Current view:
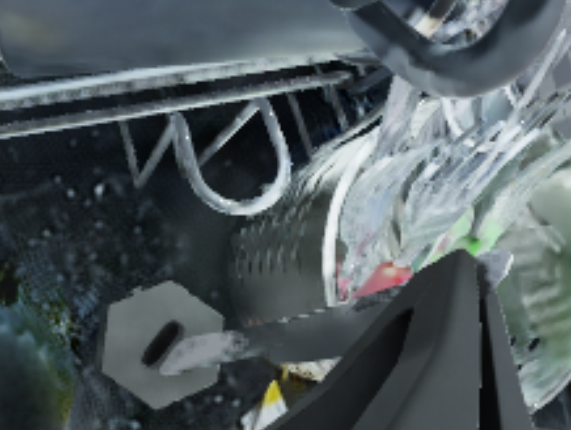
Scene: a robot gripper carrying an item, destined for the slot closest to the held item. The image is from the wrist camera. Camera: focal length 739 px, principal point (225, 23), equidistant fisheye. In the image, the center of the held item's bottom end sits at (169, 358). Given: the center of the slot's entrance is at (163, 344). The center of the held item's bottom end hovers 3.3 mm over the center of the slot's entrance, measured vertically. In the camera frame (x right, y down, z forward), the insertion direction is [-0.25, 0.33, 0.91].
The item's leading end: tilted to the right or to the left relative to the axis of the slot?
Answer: Left
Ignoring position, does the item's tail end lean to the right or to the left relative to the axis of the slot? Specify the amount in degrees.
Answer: Right, 5°
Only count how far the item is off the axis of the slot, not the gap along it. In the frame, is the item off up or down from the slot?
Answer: down
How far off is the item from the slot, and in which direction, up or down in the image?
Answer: 5.2 mm down
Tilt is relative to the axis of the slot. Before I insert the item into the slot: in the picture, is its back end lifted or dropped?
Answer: Lifted
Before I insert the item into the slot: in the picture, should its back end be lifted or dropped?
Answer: Dropped
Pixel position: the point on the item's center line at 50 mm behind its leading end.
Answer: (207, 351)
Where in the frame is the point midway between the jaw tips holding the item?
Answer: (453, 268)
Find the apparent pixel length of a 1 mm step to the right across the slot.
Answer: 2.4
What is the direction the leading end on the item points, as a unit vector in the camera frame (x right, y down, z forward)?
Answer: [-0.33, 0.46, 0.83]
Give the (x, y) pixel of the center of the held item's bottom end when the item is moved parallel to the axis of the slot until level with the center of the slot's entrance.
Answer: (168, 357)
